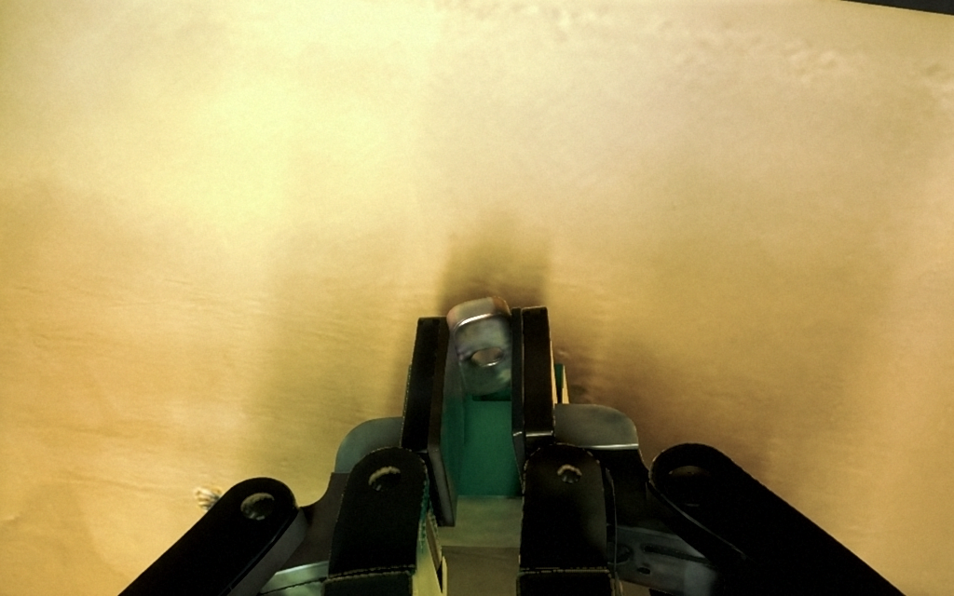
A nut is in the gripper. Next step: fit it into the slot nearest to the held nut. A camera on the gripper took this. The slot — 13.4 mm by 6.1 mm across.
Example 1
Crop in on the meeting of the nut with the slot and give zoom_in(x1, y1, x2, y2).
zoom_in(400, 270, 570, 440)
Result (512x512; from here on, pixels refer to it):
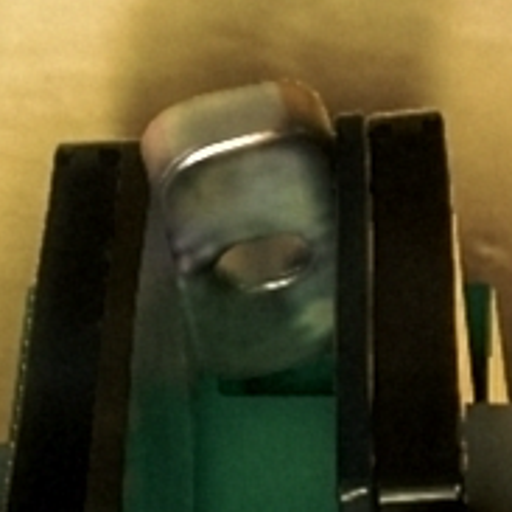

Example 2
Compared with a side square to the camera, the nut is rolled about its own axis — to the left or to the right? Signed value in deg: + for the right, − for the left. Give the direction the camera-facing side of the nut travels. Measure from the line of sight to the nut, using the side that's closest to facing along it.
4

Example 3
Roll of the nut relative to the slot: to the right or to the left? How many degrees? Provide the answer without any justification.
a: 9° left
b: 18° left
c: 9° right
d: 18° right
d

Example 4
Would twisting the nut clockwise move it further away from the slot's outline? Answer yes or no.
No

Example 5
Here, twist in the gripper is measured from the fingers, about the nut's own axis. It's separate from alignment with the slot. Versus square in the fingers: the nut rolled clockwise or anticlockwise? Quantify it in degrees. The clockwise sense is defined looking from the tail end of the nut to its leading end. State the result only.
12° anticlockwise

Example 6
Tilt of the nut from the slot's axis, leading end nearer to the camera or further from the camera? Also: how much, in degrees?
4° nearer

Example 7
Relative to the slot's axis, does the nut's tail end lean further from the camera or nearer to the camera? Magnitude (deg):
4° further

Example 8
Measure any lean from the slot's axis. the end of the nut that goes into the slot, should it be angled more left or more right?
right

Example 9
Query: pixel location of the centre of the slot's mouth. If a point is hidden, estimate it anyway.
(312, 358)

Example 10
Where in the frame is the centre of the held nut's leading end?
(276, 344)

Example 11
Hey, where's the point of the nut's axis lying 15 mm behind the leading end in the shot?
(251, 216)

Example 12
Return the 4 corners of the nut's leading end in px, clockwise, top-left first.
(197, 335), (339, 298), (356, 353), (212, 391)

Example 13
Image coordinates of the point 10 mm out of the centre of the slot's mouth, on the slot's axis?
(295, 287)

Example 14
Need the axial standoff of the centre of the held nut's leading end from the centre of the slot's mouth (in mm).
3.5

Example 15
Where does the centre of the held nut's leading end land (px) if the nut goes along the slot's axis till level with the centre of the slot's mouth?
(283, 368)
